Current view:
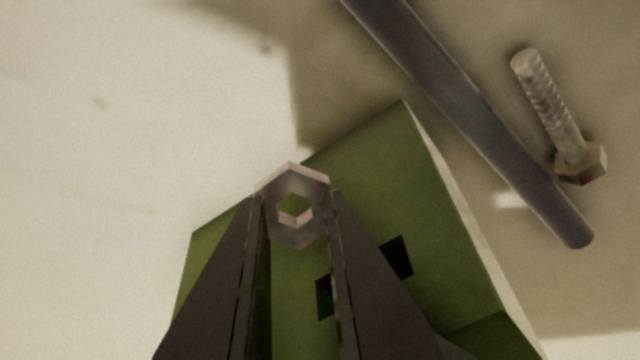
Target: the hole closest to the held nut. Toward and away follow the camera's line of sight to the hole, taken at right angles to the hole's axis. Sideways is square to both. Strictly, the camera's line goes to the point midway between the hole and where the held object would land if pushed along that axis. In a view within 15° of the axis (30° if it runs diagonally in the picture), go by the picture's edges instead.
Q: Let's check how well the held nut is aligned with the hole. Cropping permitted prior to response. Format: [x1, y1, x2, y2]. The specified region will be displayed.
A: [240, 110, 490, 360]
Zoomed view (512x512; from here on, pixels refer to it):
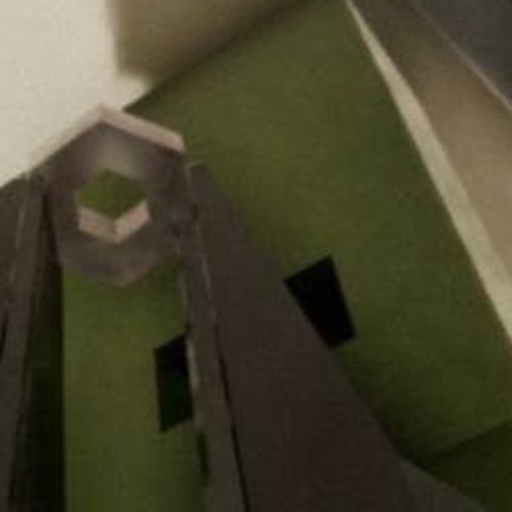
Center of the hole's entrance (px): (246, 343)
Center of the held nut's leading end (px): (157, 250)
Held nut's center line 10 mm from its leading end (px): (70, 145)
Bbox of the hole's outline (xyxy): [154, 254, 355, 433]
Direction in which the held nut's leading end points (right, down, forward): [0.59, 0.75, 0.29]
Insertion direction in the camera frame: [0.58, 0.63, 0.51]
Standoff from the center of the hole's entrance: 9.7 mm
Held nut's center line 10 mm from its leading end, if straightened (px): (68, 163)
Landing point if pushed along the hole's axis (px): (230, 322)

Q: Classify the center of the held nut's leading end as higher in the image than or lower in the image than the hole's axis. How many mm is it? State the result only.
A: Higher, 0.3 mm

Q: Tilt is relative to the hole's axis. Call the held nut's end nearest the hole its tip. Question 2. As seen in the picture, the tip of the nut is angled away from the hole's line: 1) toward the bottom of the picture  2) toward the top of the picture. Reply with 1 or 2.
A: 1

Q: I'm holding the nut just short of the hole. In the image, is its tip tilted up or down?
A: Down

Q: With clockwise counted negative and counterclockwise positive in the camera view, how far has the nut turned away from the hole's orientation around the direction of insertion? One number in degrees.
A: +10°

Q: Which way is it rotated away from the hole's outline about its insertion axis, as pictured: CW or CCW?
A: CCW

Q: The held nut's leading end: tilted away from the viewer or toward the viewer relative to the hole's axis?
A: Toward

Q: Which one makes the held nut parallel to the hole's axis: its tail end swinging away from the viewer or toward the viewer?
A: Toward

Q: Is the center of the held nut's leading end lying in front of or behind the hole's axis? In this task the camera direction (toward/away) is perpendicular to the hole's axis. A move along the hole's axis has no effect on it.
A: Behind

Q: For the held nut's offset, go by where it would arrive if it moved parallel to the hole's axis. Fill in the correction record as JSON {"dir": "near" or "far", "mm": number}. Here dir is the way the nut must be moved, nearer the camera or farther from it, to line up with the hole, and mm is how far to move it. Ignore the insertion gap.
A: {"dir": "near", "mm": 2.8}
